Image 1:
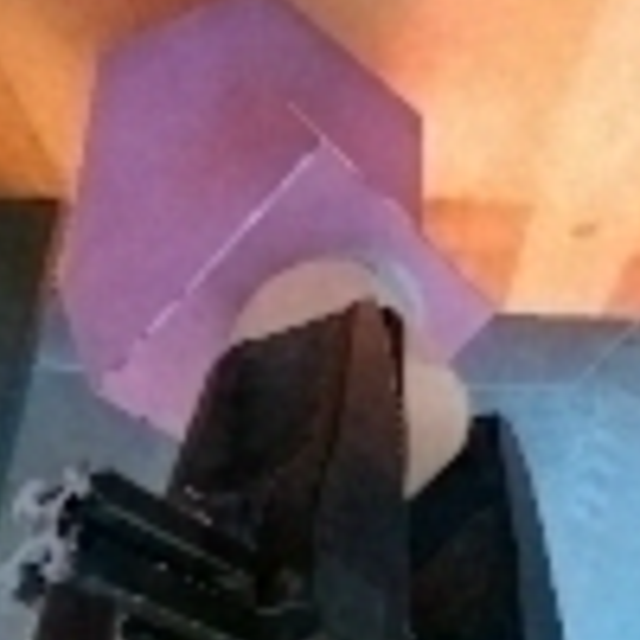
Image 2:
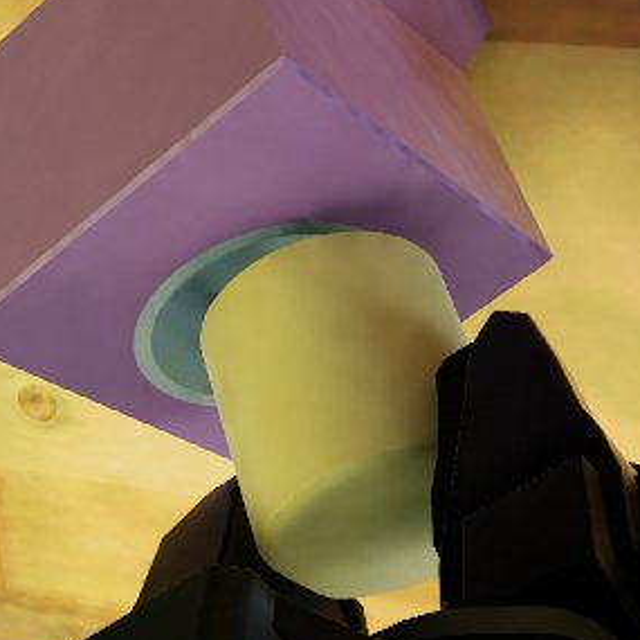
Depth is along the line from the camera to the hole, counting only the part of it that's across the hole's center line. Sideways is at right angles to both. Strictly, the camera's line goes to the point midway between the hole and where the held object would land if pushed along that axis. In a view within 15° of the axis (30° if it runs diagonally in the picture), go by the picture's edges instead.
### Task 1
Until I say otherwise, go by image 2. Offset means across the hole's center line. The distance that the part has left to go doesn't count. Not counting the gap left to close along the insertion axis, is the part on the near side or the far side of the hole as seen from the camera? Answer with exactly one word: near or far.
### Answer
near

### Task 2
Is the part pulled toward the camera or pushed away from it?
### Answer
pulled

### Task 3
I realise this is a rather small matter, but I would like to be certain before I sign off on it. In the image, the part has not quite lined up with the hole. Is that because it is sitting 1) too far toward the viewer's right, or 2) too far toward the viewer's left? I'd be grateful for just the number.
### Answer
1

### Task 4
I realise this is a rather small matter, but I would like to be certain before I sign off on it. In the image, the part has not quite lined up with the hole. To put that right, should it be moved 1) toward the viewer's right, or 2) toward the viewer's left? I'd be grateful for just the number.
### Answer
2
